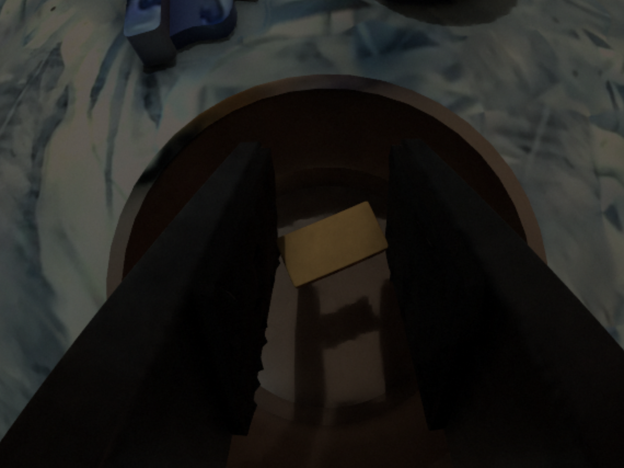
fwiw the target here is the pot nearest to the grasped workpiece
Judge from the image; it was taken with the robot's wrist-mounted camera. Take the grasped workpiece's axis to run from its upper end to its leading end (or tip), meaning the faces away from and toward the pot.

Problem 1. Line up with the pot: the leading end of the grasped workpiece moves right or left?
left
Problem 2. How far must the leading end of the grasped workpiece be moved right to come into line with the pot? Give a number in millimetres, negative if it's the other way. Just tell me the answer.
-1.1
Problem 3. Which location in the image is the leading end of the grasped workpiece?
x=331, y=248
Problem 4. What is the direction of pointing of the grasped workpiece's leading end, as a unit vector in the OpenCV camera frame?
[0.02, 0.38, 0.92]
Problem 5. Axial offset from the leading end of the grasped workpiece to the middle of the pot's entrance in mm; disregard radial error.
Can't tell exactly when looking along the axis: roughly 0 to 5 mm. A side view would settle it.
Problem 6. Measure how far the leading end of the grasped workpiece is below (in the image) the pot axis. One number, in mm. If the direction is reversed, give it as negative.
-7.4
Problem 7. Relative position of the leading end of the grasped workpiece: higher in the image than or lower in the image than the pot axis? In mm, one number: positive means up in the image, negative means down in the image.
7.4
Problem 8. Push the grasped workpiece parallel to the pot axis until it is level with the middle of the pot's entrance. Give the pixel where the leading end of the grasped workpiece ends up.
x=331, y=248
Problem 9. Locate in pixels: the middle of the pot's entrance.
x=326, y=284
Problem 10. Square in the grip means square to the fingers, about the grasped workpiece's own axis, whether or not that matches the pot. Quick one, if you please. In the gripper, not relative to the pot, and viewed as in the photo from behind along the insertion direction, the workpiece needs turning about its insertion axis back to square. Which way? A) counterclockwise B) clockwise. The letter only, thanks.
B
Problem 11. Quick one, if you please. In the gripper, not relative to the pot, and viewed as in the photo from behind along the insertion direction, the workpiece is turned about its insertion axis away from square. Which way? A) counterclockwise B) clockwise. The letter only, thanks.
A
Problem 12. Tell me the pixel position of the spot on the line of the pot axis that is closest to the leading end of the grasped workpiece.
x=326, y=284
